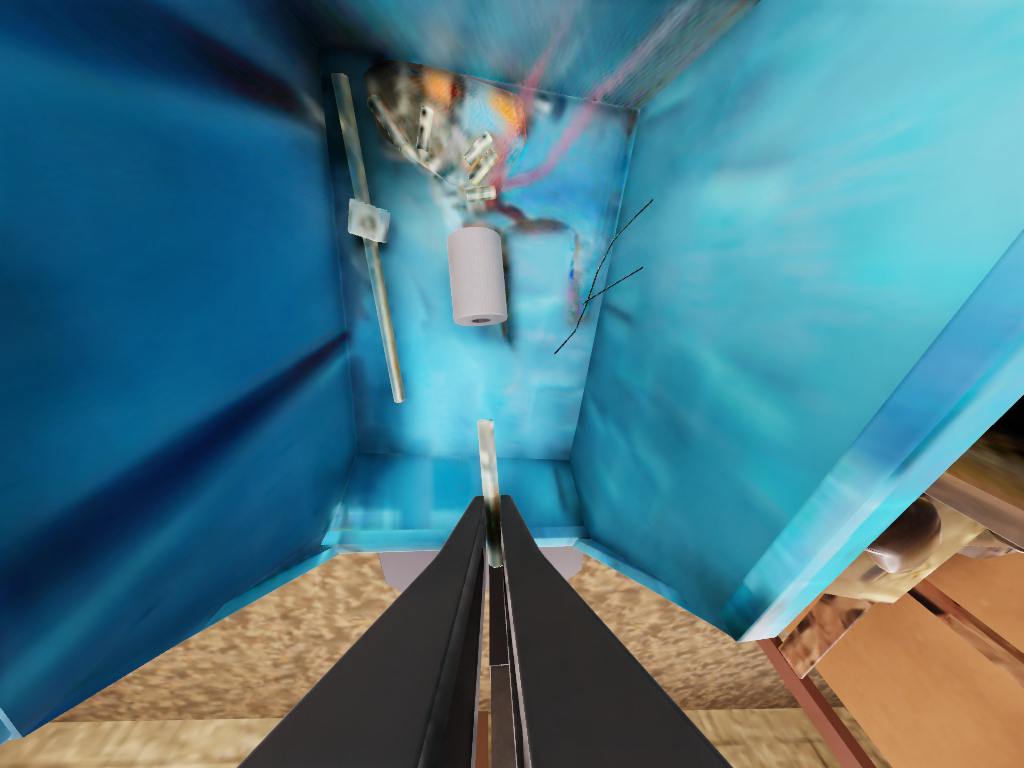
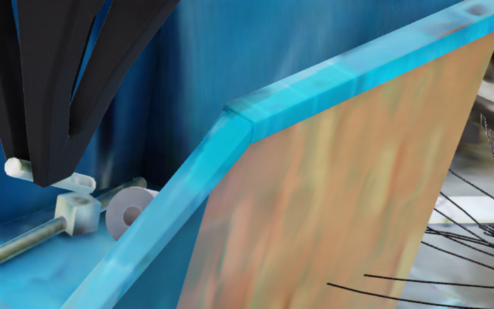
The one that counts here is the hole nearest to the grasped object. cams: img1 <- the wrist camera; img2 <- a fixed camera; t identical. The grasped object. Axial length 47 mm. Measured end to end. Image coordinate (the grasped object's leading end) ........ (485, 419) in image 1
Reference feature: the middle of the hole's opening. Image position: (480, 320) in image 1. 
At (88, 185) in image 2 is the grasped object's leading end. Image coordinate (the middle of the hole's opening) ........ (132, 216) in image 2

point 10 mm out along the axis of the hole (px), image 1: (483, 349)
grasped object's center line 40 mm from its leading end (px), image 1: (494, 542)
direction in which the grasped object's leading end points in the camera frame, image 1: [-0.08, -1.00, 0.01]
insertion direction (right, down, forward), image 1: [-0.09, -1.00, 0.00]
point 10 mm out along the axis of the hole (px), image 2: (118, 214)
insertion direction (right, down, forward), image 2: [0.36, 0.11, 0.93]
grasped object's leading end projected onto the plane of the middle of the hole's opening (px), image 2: (136, 196)
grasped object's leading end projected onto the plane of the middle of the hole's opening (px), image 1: (476, 316)

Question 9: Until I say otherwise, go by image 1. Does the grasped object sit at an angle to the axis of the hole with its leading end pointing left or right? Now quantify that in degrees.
0 degrees

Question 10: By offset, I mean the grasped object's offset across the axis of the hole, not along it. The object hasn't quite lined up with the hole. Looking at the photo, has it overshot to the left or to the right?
It has overshot to the left.

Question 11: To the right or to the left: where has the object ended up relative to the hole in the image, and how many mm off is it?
To the left, 2 mm
